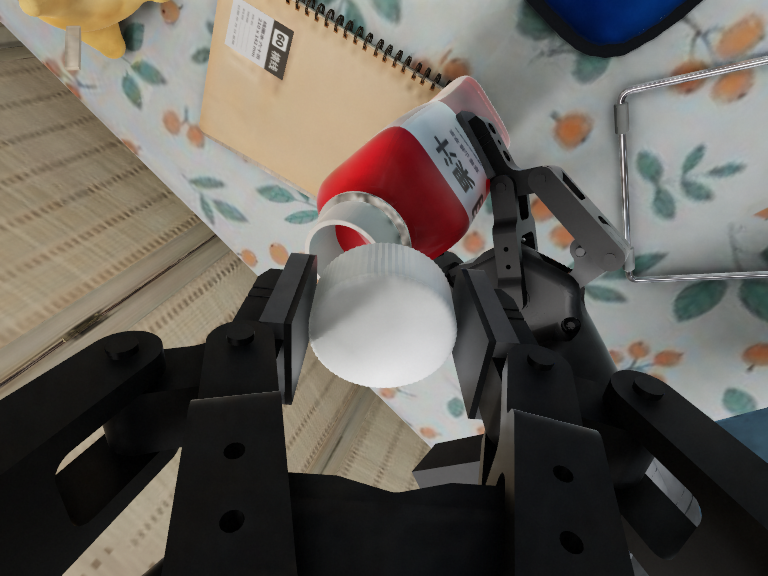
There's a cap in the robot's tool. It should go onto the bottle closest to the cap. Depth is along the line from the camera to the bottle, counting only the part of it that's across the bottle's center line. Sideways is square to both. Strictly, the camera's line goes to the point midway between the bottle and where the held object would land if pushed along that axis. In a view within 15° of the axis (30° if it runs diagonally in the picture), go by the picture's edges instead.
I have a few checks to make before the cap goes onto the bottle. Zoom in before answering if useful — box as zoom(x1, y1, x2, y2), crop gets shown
zoom(200, 70, 590, 460)
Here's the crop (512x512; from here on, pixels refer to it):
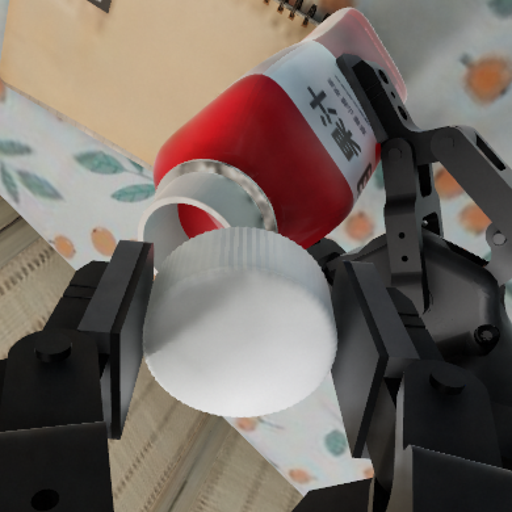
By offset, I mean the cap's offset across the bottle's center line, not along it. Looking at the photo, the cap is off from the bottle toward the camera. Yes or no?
Yes
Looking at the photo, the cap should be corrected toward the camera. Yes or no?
No
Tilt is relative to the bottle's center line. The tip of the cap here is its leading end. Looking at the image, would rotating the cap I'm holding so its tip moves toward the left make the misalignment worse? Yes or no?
Yes
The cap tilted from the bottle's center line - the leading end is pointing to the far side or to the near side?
far side
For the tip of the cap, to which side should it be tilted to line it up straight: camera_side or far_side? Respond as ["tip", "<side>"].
["tip", "camera_side"]
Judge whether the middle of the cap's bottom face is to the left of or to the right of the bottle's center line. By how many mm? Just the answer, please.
right, 18.5 mm
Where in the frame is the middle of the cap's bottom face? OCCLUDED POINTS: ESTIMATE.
(240, 304)
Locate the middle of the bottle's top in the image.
(188, 251)
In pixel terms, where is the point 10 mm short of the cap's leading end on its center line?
(239, 332)
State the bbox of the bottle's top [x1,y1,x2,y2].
[137, 196, 243, 300]
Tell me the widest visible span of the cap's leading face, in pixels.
179 px
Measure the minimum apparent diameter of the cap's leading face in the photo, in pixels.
144 px
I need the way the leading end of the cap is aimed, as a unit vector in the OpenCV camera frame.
[0.01, -0.57, 0.82]
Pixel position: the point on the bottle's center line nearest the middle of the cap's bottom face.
(146, 299)
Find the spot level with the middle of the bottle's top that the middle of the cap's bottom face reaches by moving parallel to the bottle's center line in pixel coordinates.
(273, 252)
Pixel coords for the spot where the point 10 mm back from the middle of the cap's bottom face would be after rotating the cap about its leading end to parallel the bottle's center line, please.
(223, 330)
